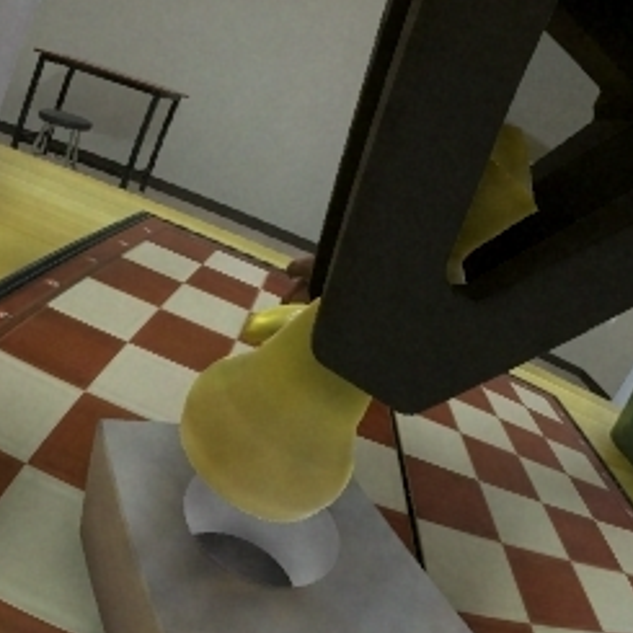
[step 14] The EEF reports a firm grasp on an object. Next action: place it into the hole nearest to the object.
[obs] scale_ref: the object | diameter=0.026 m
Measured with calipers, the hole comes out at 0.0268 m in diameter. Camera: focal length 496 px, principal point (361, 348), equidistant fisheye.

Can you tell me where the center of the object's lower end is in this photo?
(252, 455)

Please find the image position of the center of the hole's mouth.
(264, 519)

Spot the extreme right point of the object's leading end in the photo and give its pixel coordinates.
(320, 503)

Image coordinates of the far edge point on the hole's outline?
(283, 473)

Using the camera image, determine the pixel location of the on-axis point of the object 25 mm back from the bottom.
(356, 327)

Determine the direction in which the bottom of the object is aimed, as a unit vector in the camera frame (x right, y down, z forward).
[-0.61, 0.74, 0.29]

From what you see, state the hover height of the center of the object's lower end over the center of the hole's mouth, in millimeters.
11.5 mm

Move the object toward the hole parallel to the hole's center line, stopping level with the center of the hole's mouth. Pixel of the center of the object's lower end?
(229, 507)

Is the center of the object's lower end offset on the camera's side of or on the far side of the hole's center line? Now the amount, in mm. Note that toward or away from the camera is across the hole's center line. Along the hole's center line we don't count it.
Camera's side, 1.1 mm

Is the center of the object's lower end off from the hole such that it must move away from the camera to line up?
Yes

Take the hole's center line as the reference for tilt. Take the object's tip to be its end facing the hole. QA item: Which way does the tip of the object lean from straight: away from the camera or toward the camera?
The tip leans 2.5° toward the camera.

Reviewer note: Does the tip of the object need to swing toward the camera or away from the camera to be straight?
The tip needs to swing 2.5° away from the camera.
